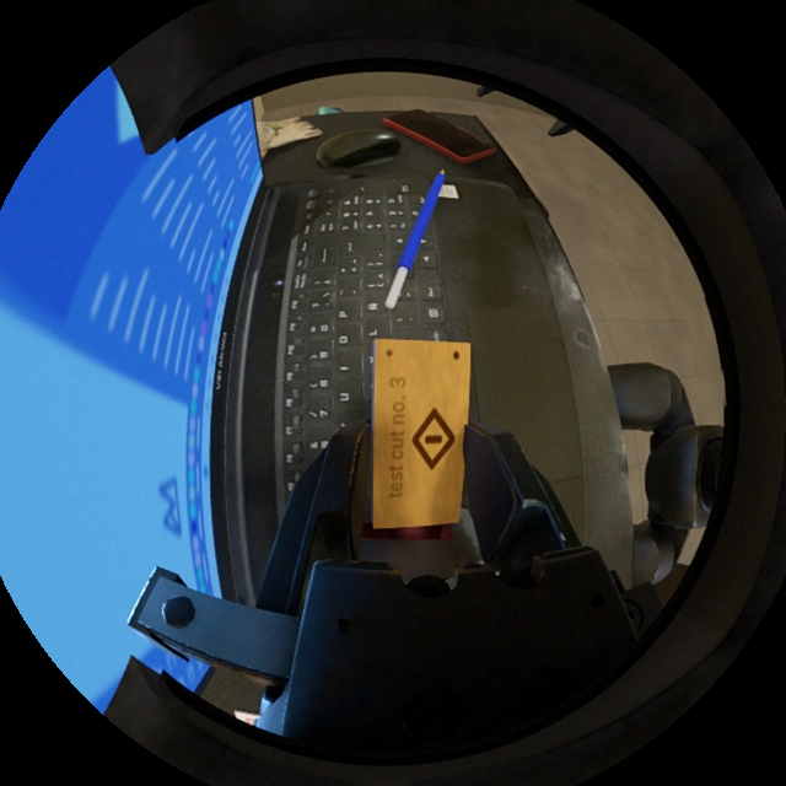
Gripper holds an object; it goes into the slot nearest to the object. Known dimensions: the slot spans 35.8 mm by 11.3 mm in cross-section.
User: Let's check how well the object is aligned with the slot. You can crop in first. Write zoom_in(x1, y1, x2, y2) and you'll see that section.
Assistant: zoom_in(240, 240, 590, 590)
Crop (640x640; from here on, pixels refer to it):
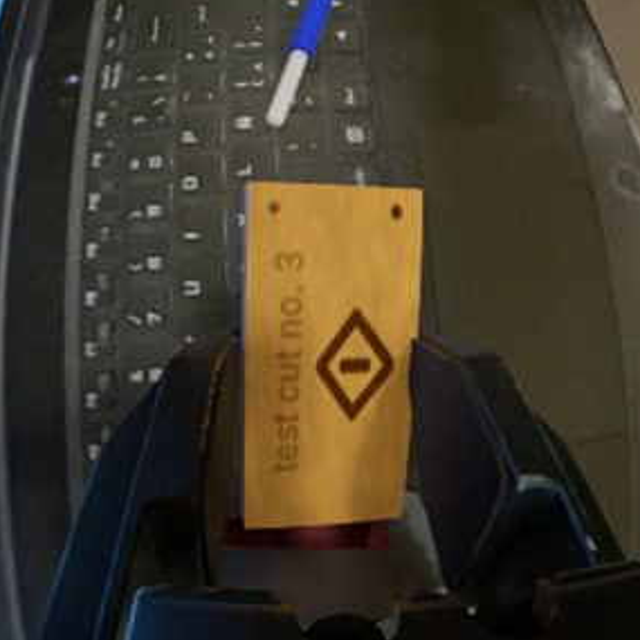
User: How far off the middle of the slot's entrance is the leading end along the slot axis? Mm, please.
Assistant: 5.9 mm
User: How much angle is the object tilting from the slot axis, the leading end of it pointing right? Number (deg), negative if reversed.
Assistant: 1
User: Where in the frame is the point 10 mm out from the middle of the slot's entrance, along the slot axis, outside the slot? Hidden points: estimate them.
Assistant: [298, 495]
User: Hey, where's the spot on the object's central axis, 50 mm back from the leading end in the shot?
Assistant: [331, 281]
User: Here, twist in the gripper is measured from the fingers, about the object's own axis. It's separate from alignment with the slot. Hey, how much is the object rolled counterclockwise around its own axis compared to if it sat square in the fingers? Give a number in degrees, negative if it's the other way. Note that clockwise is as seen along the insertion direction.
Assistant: 9
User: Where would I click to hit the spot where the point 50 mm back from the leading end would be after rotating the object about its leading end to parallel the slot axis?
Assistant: [337, 282]
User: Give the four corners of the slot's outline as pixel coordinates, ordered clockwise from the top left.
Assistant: [216, 517], [371, 520], [380, 547], [212, 545]
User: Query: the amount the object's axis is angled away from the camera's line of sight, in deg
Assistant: 60°
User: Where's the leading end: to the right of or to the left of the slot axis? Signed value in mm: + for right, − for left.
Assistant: 5.1
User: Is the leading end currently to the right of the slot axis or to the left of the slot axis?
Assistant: right
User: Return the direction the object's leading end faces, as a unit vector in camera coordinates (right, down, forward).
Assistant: [-0.02, 1.00, 0.10]
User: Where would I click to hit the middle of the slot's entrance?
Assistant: [295, 533]
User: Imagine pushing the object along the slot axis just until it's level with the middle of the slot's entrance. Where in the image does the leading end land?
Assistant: [318, 536]
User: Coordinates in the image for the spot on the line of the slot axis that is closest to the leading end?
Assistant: [297, 511]
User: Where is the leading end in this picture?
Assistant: [320, 514]
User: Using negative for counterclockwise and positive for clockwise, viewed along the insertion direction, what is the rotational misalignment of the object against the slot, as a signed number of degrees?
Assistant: -7°
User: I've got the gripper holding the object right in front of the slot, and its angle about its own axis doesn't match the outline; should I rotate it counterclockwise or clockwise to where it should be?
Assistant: Rotate it 7° clockwise.
